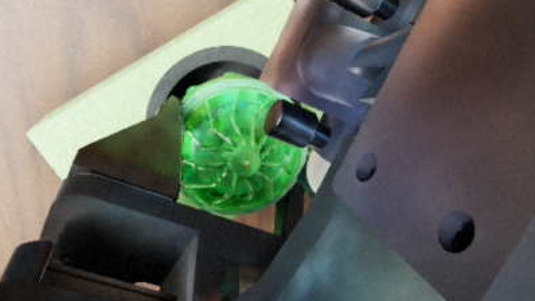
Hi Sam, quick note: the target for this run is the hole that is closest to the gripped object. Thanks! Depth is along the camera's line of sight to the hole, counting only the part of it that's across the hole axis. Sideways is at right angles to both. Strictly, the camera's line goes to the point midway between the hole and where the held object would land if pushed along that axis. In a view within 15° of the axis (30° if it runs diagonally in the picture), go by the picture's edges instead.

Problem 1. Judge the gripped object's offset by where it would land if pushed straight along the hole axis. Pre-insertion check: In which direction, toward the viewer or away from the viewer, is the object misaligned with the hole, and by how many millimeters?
Away from the viewer, 3.0 mm
